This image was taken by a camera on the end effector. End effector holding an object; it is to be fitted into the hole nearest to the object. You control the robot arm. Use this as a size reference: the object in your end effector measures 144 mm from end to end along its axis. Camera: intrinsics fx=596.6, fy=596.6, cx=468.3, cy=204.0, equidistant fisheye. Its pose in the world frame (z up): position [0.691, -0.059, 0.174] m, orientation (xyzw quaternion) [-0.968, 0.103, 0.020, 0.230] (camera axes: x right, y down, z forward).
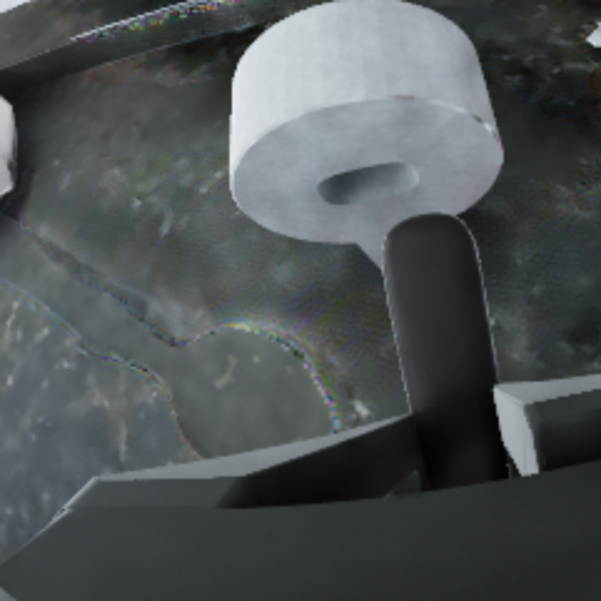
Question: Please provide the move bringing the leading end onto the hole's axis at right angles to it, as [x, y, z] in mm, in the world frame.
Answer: [-10.3, 0.0, -1.5]

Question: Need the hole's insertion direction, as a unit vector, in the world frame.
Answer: [0.00, 1.00, 0.00]

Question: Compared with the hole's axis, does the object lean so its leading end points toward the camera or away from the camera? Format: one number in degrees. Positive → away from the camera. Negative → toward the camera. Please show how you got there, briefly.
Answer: If it were straight, the object would be seen about 64° from end-on
It's seen about 76° from end-on
Its back end leans 76 - 64 = 12° away from the camera, so its leading end points toward the camera
So: -12

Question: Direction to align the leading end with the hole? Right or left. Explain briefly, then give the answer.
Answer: Leading end at (422,216), hole at (368,184)
Gap along the axis ≈ 10.7 mm
Pushed straight in, it lands at (414,170)
Its miss has a component of 47.7 px right
Scale that way ≈ 4.76 px/mm
Offset = 47.7 / 4.76 = 10.0 mm
So: left

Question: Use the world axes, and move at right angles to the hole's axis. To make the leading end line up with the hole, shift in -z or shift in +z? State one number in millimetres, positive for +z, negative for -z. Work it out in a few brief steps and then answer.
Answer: Move right ≈ -10.0 mm, along [0.99, 0.00, -0.13]
Move away from the camera ≈ 2.8 mm, along [-0.13, 0.00, -0.99]
z: -10.0 × -0.13 + 2.8 × -0.99 = -1.5 mm
So: -1.5

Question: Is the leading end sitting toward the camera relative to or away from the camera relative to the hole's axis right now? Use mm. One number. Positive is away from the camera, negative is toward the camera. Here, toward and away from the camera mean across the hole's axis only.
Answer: -2.8

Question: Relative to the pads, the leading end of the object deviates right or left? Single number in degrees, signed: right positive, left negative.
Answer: 0
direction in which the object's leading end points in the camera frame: [-0.18, -0.95, 0.24]
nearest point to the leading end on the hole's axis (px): (374,229)
